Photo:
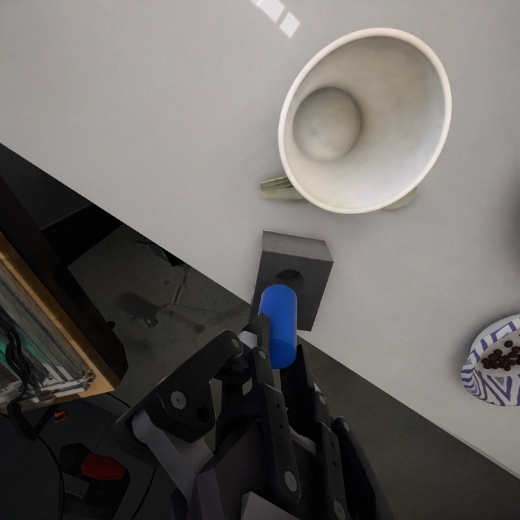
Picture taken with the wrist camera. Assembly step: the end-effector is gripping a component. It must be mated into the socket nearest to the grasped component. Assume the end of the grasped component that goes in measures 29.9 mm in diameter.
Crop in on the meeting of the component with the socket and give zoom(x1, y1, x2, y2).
zoom(200, 230, 340, 370)
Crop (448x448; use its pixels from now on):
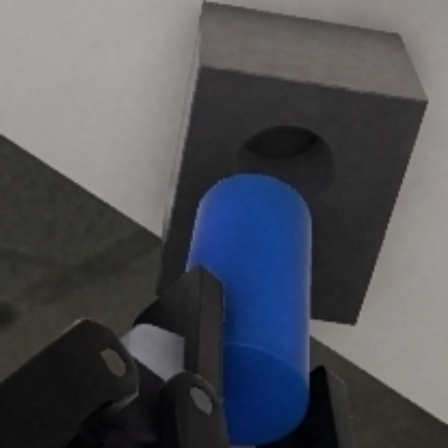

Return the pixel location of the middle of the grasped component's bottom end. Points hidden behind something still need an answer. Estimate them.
(253, 220)

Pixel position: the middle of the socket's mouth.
(284, 170)

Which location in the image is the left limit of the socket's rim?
(233, 174)

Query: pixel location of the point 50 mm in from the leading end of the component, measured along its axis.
(240, 363)

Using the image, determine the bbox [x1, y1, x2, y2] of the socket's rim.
[233, 125, 335, 212]

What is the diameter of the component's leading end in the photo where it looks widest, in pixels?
114 px

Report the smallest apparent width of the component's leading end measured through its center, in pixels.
91 px

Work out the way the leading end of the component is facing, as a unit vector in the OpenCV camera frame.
[0.12, -0.49, 0.87]

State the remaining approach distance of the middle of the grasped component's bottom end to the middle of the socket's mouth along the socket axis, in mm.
35 mm

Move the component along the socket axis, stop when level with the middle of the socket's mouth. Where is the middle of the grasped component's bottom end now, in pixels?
(250, 151)

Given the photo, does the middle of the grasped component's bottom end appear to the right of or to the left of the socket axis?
left

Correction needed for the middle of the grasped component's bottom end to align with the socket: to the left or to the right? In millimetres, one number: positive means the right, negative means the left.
10

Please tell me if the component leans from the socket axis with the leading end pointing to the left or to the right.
right

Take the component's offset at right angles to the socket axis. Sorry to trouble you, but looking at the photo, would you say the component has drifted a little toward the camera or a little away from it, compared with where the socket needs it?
toward

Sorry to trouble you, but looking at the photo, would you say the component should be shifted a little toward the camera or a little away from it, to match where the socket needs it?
away
